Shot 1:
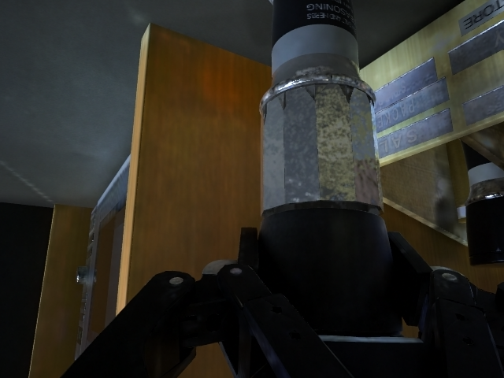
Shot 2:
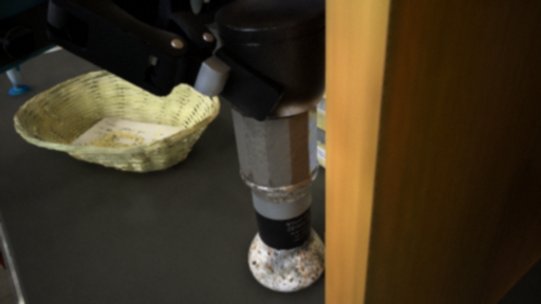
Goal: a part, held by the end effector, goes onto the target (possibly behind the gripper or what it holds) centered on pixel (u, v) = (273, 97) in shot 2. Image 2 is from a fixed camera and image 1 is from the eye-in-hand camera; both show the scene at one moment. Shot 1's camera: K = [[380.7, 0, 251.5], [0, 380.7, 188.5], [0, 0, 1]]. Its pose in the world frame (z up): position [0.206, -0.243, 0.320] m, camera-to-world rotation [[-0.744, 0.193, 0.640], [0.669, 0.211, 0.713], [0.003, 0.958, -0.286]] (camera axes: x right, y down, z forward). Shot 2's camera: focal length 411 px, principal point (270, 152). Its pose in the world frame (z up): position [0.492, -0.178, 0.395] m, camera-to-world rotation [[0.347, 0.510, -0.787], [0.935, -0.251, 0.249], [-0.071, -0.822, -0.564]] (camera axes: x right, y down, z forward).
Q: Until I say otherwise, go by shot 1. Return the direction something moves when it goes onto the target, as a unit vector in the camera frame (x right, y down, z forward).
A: [0.00, -0.96, 0.29]
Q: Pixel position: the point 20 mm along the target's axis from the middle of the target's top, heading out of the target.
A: (323, 264)
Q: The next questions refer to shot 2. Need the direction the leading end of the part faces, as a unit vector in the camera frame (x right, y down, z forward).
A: [0.10, 0.81, 0.58]
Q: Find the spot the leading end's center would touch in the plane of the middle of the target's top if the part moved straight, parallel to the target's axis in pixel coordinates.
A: (280, 98)
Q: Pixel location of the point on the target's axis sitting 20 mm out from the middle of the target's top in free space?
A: (270, 65)
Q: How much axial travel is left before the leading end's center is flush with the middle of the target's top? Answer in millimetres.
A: 2 mm
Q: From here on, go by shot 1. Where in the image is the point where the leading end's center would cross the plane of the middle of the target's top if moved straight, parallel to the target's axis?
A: (320, 218)
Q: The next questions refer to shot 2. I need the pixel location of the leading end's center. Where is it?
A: (280, 95)
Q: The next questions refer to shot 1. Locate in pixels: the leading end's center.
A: (320, 222)
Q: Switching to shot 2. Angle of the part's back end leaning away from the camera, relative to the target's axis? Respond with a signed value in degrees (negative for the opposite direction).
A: -1
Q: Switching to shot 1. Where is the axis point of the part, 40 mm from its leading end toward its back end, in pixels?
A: (323, 322)
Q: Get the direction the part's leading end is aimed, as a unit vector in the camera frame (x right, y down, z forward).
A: [0.03, -0.95, 0.30]
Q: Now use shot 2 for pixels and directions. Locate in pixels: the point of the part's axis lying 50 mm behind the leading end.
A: (272, 7)
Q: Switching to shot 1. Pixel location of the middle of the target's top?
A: (320, 215)
